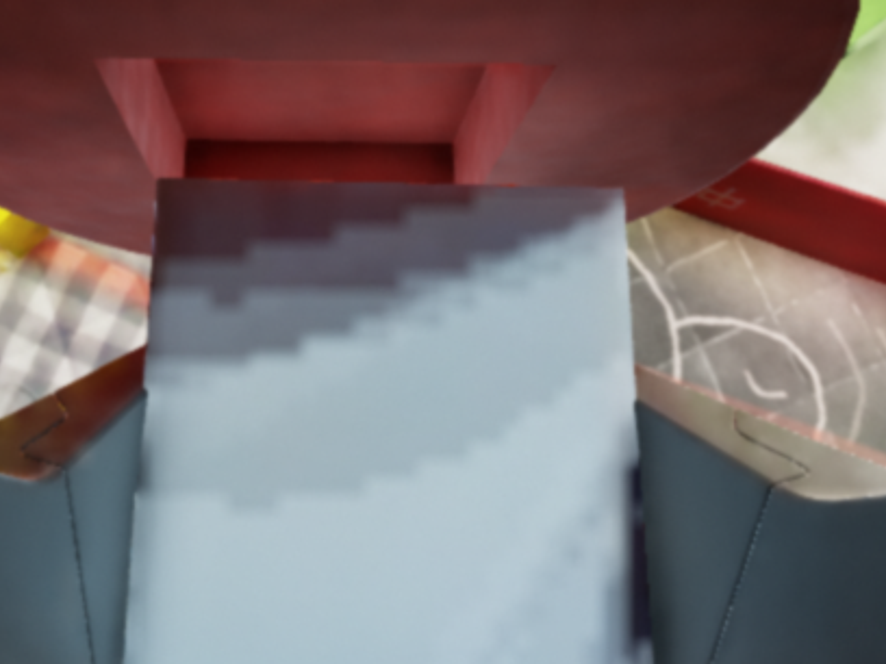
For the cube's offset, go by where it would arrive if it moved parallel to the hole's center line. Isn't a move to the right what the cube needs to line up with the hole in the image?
No
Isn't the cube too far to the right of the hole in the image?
Yes
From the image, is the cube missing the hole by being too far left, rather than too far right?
No
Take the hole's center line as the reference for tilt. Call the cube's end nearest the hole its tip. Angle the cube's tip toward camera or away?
away
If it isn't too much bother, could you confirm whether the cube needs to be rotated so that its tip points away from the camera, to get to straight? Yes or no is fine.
Yes
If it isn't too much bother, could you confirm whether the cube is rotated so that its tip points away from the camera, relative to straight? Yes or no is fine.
No
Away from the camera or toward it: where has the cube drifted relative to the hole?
Away from it
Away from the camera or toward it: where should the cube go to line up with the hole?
Toward it
